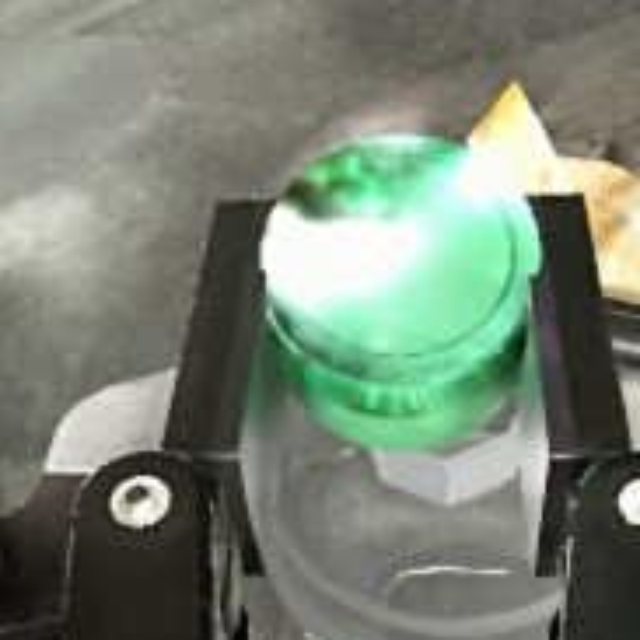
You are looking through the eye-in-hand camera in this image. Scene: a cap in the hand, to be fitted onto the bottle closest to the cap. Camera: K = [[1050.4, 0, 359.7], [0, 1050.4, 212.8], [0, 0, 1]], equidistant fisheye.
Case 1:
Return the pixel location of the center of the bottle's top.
(443, 373)

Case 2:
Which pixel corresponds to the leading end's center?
(403, 331)

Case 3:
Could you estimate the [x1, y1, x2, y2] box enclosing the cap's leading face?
[278, 222, 530, 451]

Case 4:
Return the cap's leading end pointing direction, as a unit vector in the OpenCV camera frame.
[0.07, 0.52, 0.85]

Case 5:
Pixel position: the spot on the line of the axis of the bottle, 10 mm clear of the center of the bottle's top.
(441, 340)

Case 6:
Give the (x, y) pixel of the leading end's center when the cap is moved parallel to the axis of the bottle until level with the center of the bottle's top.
(407, 352)

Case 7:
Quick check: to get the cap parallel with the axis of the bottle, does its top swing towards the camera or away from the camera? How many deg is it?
0°

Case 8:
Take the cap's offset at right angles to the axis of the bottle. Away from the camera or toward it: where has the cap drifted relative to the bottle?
Away from it

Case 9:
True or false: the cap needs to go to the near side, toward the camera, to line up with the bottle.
True

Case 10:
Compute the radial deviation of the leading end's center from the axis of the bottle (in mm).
5.4 mm
